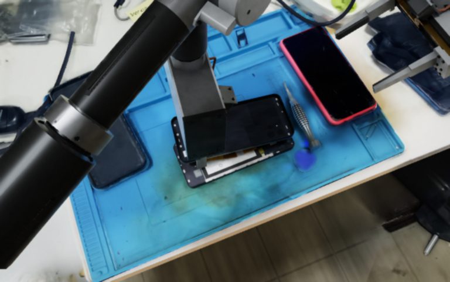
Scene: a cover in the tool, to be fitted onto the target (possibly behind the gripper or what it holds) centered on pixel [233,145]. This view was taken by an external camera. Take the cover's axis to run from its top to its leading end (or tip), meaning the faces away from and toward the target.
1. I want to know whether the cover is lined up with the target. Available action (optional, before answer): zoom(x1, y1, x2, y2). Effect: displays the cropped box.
zoom(120, 20, 380, 280)
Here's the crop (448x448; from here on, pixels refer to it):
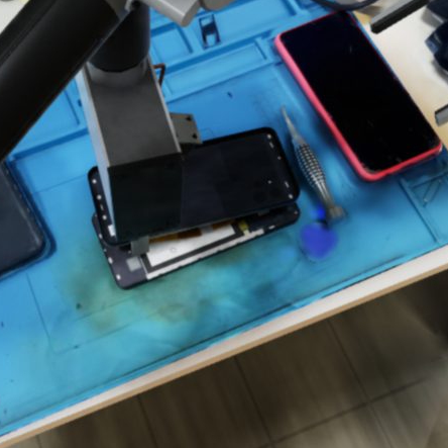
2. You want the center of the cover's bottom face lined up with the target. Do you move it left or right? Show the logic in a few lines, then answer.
Leading end at (192, 188), target at (195, 215)
Gap along the axis ≈ 9.7 mm
Pushed straight on, it lands at (192, 193)
Its miss has a component of 2.5 px left
Scale that way ≈ 1.2 px/mm
Offset = 2.5 / 1.2 = 2.1 mm
Final answer: right
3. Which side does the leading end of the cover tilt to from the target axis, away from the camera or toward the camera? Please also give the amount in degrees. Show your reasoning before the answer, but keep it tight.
If it were straight, the cover would be seen about 27° from end-on
It's seen about 31° from end-on
Its top leans 31 - 27 = 4° away from the camera, so its leading end points toward the camera
Final answer: toward, 4 degrees
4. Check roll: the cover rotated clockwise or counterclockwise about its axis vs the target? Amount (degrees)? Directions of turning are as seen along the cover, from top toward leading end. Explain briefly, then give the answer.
Across its leading end, its midline runs from (98, 210) to (284, 166)
Matched to the target, that would run from (102, 221) to (279, 156)
So it's rolled about 7° clockwise
Final answer: clockwise, 7 degrees
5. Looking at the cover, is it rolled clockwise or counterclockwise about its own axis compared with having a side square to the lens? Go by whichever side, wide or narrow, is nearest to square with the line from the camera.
counterclockwise
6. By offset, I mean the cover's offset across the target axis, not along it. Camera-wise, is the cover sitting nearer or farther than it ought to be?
farther
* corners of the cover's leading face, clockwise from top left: (90, 175), (270, 133), (298, 201), (107, 248)
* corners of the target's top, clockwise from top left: (88, 213), (265, 145), (304, 217), (119, 291)
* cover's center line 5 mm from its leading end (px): (192, 185)
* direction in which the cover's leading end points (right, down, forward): [0.01, 0.50, 0.87]
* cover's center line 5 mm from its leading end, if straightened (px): (192, 185)
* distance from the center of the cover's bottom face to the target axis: 20.3 mm
